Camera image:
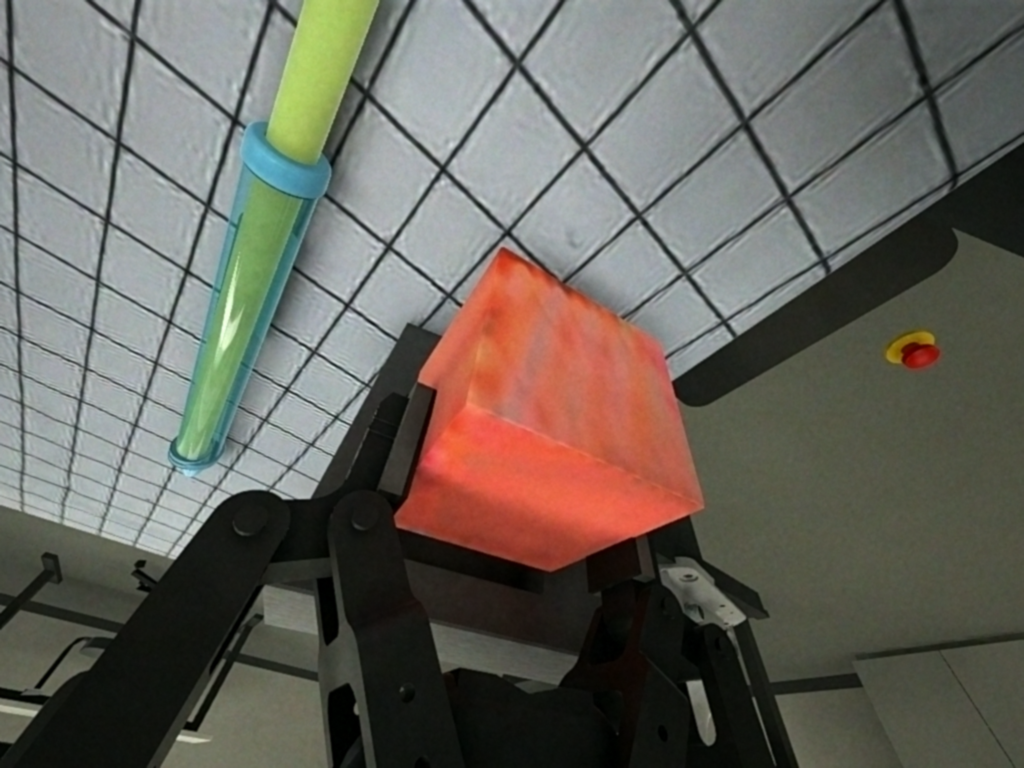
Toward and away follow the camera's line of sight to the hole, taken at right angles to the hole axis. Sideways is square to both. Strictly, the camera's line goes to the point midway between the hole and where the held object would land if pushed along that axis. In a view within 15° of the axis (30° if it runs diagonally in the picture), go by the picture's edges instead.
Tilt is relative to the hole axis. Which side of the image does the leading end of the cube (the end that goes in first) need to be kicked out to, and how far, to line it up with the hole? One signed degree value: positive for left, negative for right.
-8°

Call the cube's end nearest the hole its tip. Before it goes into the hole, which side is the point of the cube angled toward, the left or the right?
It's angled toward the left.

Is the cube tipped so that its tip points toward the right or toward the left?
Its tip points toward the left.

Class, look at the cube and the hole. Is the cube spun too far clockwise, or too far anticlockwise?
anticlockwise

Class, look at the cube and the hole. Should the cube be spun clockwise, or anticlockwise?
clockwise

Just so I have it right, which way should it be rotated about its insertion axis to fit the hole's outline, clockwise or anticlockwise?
Clockwise

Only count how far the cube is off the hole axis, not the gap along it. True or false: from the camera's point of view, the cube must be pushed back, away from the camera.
False

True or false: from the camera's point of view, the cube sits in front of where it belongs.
False

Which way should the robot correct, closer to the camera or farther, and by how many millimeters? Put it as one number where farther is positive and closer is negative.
-3 mm
